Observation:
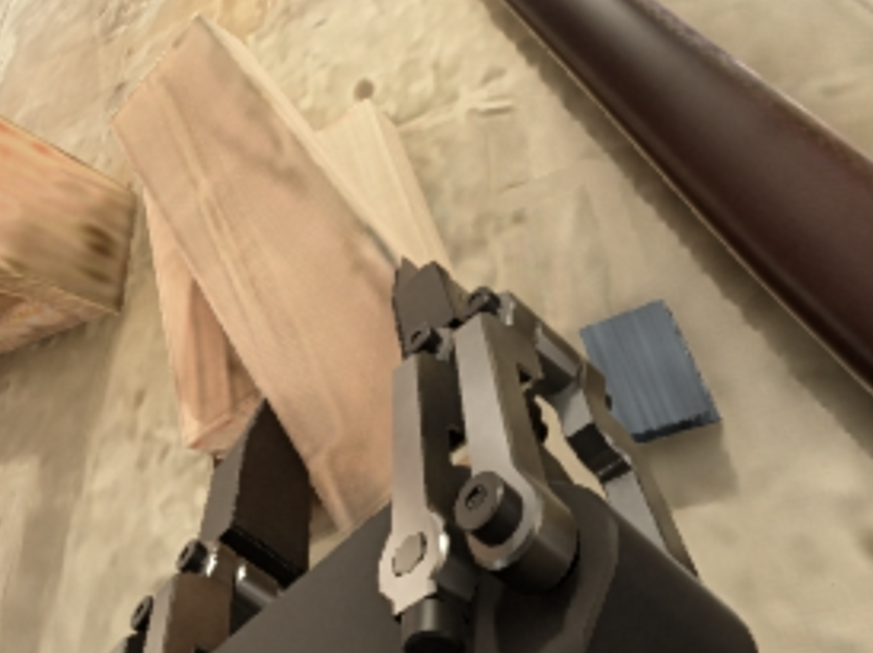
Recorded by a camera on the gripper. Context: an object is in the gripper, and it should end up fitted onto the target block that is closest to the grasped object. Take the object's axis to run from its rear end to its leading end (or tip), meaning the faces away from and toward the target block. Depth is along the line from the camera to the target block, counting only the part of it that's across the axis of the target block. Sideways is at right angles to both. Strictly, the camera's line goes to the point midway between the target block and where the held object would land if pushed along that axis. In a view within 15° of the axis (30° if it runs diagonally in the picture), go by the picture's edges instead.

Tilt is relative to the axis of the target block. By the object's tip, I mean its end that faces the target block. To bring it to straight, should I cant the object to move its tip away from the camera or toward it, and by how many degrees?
Tip toward the camera, 12.1°
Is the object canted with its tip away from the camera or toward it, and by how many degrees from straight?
Tip away from the camera, 12.1°
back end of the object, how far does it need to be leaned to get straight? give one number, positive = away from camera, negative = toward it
+12.1°
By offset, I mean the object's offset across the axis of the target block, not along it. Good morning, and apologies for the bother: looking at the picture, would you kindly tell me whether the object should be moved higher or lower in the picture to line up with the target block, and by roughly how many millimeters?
Higher, by 3 mm
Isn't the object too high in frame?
No
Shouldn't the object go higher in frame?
Yes
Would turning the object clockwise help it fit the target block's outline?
Yes.
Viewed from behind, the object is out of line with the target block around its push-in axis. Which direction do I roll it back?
Clockwise
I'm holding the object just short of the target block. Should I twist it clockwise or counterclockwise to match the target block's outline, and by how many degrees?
Clockwise, 13.6 degrees.
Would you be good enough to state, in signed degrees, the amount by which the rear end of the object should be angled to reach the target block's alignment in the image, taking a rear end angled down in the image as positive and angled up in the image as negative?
-9.0°
